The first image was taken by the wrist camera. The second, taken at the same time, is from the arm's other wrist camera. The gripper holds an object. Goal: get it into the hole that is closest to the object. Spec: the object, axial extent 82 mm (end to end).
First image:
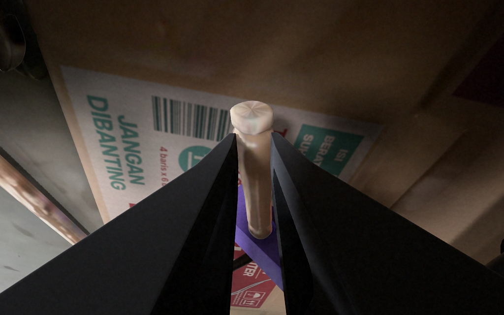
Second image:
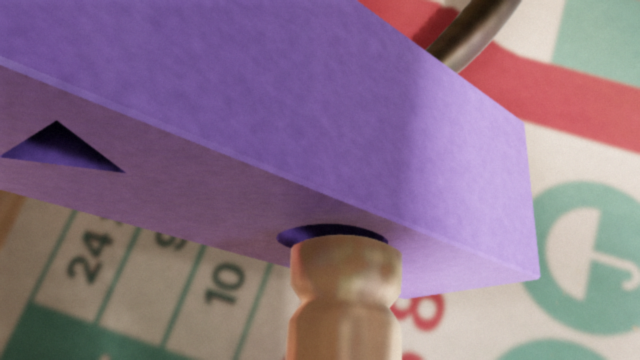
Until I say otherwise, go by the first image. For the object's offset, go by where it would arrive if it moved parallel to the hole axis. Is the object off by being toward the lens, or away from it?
Toward the lens, 2.6 mm.
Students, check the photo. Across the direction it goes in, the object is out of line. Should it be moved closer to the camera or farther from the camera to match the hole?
Farther
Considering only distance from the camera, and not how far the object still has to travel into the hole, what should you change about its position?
Move it farther from the camera
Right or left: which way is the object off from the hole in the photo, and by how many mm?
Left, 2.1 mm
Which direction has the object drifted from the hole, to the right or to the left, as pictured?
It has drifted to the left.
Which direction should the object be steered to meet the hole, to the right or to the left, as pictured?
It should be steered to the right.
